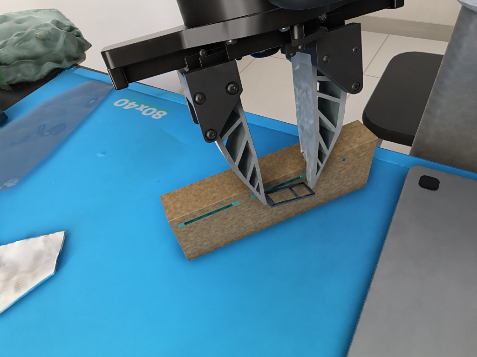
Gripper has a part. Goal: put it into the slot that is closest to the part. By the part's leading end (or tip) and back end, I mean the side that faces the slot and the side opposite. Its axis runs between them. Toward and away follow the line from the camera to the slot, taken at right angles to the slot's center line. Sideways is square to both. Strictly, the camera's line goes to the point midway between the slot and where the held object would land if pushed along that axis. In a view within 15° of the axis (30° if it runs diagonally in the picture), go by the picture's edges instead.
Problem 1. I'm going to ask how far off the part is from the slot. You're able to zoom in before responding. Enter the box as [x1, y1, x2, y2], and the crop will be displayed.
[240, 140, 340, 240]
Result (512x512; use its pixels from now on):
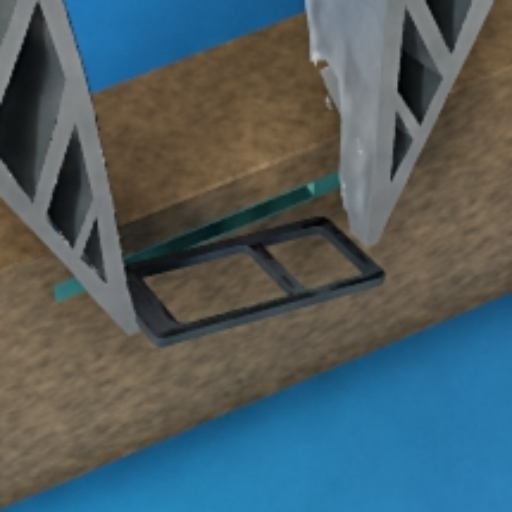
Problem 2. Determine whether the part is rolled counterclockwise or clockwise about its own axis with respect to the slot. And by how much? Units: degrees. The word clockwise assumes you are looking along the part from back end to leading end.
clockwise, 11 deg
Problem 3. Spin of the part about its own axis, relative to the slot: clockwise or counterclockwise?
clockwise
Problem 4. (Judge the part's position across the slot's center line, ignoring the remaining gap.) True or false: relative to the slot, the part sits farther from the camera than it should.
False
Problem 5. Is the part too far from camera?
No
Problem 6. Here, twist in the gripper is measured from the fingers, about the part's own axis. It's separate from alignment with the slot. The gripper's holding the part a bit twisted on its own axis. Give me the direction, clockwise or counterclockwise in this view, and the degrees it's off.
Clockwise, 9°
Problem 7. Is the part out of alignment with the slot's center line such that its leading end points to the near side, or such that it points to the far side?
far side
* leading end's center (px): [215, 246]
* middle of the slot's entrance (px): [200, 235]
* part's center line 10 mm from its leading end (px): [253, 293]
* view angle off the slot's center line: 54 deg
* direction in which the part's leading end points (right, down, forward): [-0.35, -0.54, 0.77]
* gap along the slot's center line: 4.4 mm
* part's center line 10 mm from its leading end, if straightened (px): [254, 302]
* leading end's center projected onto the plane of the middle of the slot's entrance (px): [199, 222]
